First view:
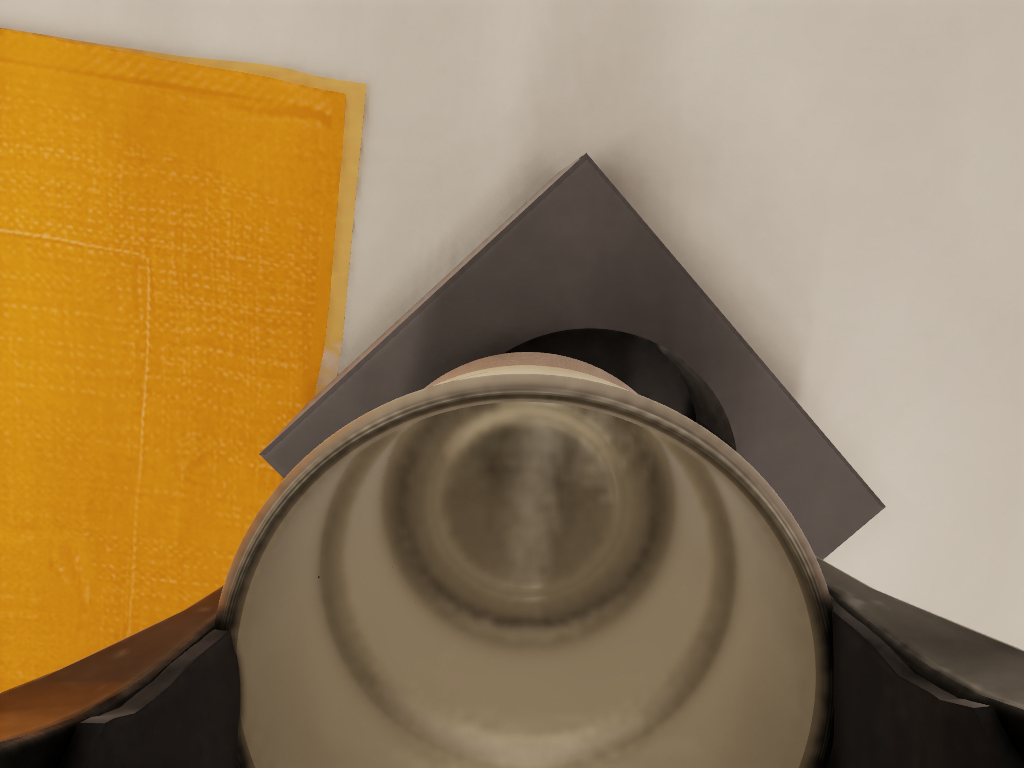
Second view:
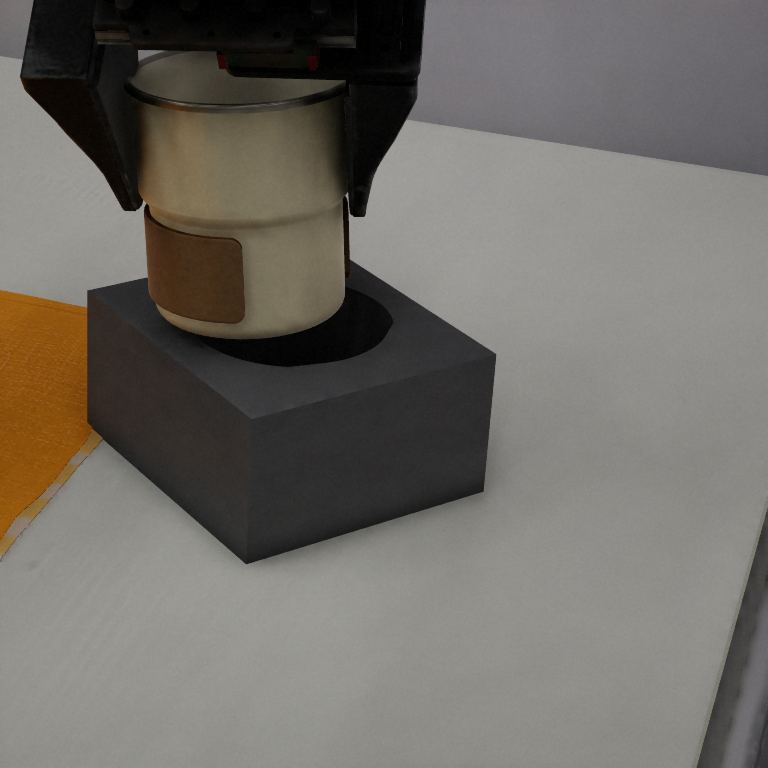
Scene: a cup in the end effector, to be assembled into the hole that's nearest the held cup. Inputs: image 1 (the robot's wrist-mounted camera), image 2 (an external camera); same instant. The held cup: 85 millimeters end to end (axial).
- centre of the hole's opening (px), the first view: (586, 482)
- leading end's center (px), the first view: (527, 501)
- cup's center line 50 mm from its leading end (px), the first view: (525, 585)
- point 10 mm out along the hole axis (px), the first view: (592, 495)
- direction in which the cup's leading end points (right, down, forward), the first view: [0.02, -0.14, 0.99]
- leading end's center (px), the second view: (250, 307)
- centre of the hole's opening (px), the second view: (291, 320)
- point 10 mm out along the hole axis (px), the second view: (292, 294)
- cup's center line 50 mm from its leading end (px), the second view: (244, 170)
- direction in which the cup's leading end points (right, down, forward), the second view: [0.01, 0.91, 0.41]
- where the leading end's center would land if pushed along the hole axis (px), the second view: (250, 319)
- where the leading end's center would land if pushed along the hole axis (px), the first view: (525, 494)

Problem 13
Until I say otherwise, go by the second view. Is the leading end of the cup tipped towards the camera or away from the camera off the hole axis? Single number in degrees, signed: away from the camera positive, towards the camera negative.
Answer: -3

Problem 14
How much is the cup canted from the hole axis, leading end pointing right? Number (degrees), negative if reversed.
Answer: 4

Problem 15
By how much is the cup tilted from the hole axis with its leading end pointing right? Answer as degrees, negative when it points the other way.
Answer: 4

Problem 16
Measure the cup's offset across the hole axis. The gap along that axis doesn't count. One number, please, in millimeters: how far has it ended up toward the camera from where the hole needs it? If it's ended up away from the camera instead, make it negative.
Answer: +1 mm

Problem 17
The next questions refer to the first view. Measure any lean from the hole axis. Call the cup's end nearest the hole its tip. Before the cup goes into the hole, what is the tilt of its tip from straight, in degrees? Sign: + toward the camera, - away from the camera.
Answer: -4°

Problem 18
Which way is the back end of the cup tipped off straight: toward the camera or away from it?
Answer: The back end is tipped toward the camera.
